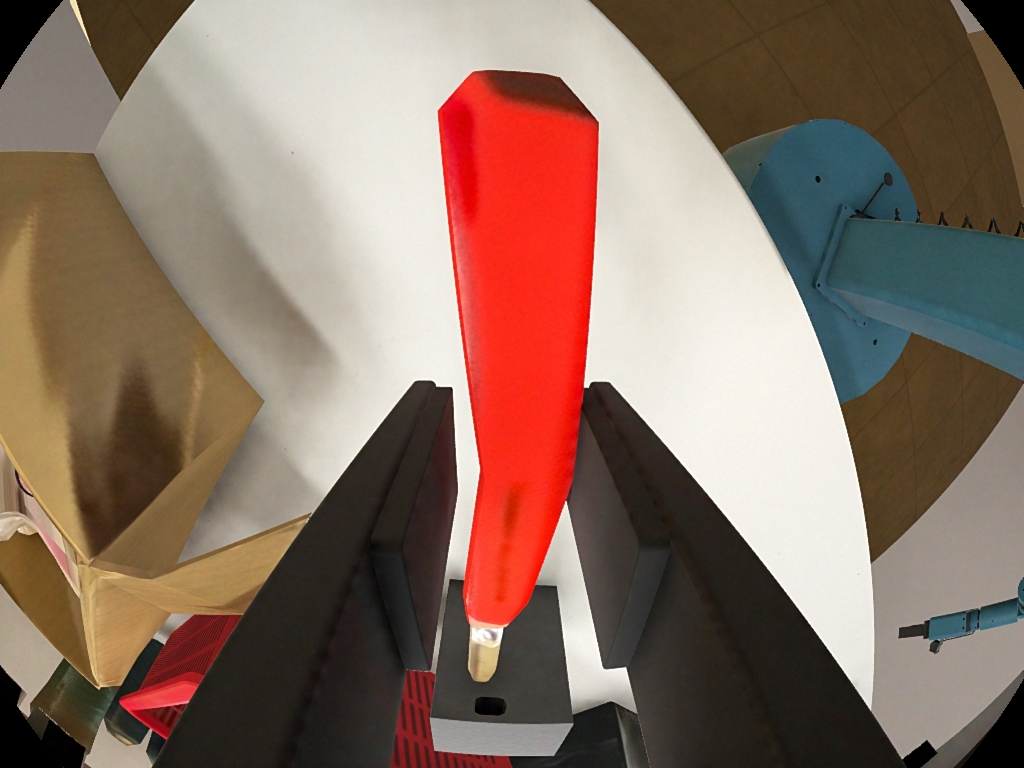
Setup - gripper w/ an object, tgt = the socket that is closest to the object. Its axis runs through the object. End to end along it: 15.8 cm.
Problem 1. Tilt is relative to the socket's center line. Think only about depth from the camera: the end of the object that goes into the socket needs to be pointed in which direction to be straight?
Toward the camera
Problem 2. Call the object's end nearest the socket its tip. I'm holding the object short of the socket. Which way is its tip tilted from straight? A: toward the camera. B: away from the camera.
B
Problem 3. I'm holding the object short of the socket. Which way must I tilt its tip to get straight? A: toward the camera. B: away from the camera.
A
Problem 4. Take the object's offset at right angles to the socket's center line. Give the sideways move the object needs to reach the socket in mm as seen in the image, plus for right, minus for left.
+4 mm
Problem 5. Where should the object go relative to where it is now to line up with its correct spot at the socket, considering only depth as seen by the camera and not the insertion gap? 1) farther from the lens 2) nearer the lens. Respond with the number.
2
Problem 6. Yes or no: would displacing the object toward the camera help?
Yes
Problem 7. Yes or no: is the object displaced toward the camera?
No
